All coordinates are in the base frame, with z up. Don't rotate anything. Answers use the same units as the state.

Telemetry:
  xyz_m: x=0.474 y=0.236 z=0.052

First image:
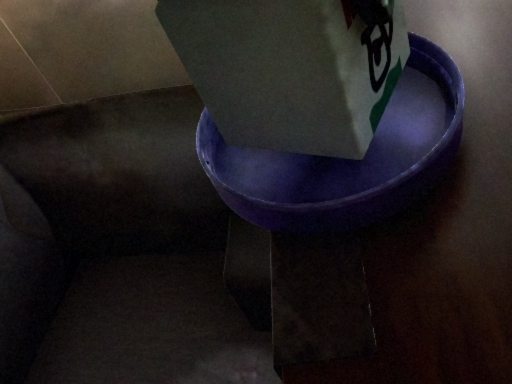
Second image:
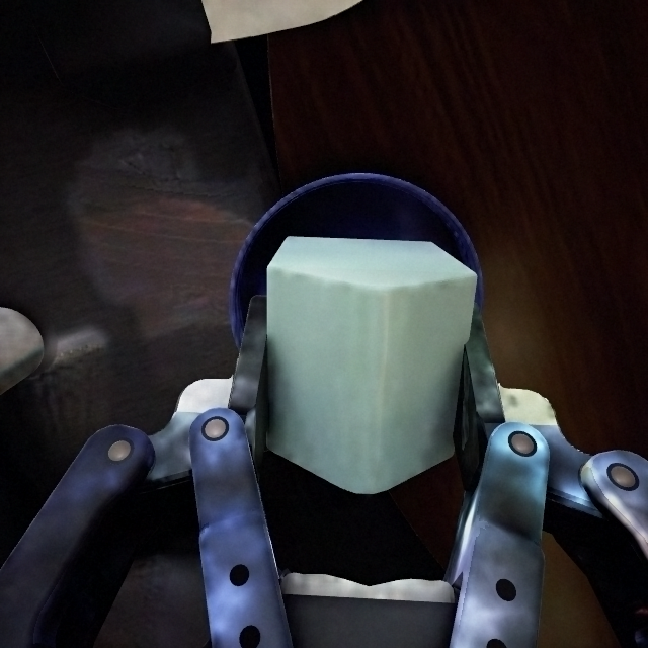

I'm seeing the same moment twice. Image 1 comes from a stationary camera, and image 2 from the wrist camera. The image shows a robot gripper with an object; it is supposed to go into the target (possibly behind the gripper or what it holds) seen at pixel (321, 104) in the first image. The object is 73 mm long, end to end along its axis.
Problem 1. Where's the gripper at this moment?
x=0.474 y=0.236 z=0.052
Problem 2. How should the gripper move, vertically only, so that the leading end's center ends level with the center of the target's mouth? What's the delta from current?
x=0.000 y=0.000 z=-0.002
